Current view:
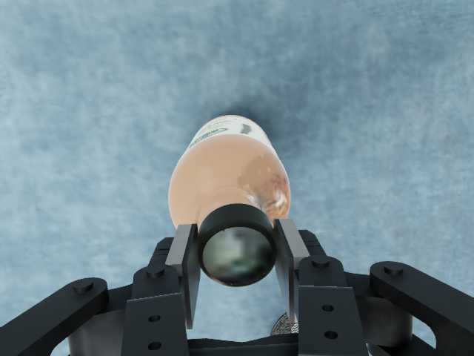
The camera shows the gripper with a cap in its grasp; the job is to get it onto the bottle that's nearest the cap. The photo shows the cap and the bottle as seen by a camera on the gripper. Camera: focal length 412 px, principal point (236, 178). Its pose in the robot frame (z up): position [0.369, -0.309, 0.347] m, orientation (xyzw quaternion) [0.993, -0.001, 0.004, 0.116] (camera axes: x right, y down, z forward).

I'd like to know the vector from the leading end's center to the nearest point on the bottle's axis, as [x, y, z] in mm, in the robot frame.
[-3.1, -0.7, 0.0]
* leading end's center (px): (236, 235)

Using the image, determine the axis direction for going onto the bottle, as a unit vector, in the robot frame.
[0.00, 0.00, -1.00]
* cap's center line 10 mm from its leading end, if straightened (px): (236, 244)

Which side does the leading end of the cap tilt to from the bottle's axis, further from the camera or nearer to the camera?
nearer

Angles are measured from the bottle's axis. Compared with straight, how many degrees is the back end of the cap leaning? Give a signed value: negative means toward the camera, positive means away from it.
+12°
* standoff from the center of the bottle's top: 0.80 cm
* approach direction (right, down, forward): [-0.01, -0.23, 0.97]

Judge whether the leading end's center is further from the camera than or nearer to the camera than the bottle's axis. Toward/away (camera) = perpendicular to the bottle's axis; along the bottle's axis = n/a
nearer

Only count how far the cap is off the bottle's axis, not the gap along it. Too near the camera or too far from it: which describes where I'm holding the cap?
Too near the camera.

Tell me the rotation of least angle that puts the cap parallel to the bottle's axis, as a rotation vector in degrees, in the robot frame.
[-12, 0, 0]
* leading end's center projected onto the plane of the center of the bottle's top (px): (236, 228)
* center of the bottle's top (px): (228, 229)
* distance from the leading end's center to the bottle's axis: 0.32 cm
